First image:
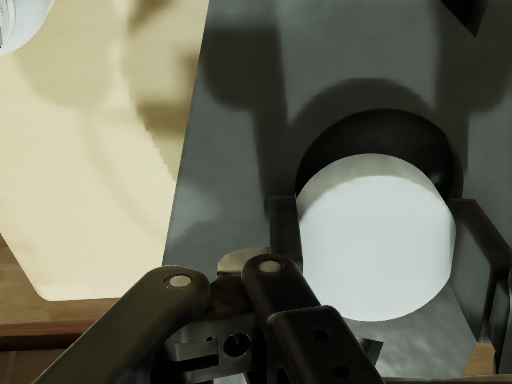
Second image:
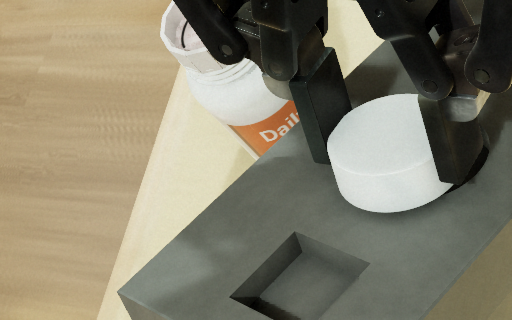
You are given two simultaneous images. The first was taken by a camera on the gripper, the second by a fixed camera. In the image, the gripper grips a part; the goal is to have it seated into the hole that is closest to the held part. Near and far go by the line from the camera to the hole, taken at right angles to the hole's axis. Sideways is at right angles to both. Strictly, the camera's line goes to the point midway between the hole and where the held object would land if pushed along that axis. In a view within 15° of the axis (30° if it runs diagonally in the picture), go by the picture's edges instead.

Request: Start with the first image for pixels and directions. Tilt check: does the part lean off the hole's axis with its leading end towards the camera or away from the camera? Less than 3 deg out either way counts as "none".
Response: none
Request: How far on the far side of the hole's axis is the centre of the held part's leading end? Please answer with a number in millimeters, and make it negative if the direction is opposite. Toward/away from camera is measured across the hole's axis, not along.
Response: 8.7
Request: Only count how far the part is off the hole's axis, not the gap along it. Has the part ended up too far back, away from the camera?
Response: Yes
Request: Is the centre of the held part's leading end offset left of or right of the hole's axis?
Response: Left
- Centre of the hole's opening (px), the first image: (378, 189)
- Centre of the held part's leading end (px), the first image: (366, 225)
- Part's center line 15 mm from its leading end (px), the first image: (374, 248)
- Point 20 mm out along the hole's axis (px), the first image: (390, 220)
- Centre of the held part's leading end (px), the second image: (400, 169)
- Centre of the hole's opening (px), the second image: (421, 154)
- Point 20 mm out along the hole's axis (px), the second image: (409, 110)
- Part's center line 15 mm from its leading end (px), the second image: (390, 136)
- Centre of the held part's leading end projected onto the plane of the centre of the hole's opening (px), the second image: (401, 173)
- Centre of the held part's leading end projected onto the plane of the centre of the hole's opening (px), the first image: (365, 223)
